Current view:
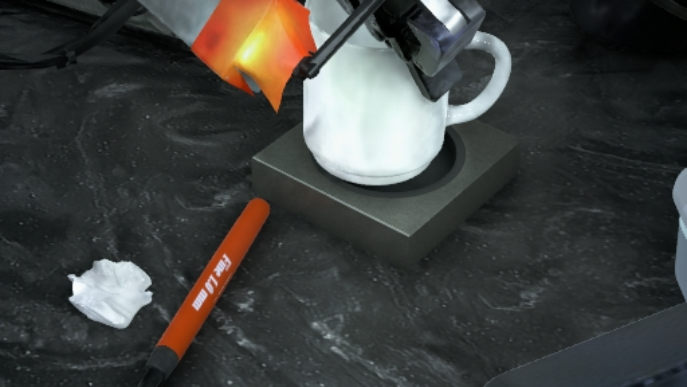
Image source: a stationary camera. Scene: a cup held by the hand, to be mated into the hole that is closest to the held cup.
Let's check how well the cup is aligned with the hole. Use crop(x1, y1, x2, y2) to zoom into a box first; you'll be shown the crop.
crop(180, 0, 500, 320)
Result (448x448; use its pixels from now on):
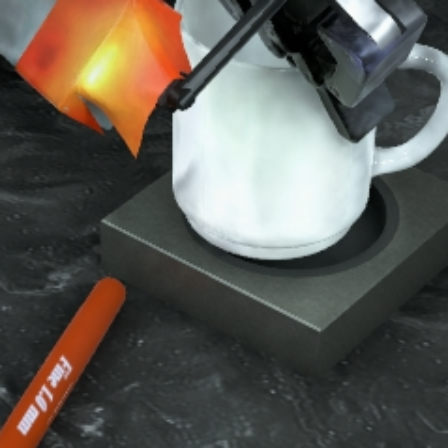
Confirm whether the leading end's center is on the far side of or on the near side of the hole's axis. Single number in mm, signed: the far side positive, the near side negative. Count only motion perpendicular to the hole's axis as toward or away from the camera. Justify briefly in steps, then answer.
Leading end at (269, 209), hole at (290, 209)
Gap along the axis ≈ 3.0 mm
Pushed straight in, it lands at (269, 216)
Its miss has a component of 8.0 px to the near side
Scale that way ≈ 1.52 px/mm
Offset = 8.0 / 1.52 = 5.3 mm
=> -5.3
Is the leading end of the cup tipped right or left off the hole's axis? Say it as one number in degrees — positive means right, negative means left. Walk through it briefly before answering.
Leading end at (269, 209)
50 mm back along its center line: (275, 103)
If it were straight, that would be at (274, 103)
The difference has a component of 0.5 px right
At about 2.64 px/mm, that's 0.5 / 2.64 = 0.2 mm
Its top leans asin(0.2 / 50) = 0° that way
=> 0
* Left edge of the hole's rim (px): (193, 203)
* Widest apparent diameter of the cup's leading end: 169 px
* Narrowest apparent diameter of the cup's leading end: 100 px
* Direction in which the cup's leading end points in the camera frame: [-0.03, 0.79, 0.62]
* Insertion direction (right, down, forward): [-0.03, 0.78, 0.62]
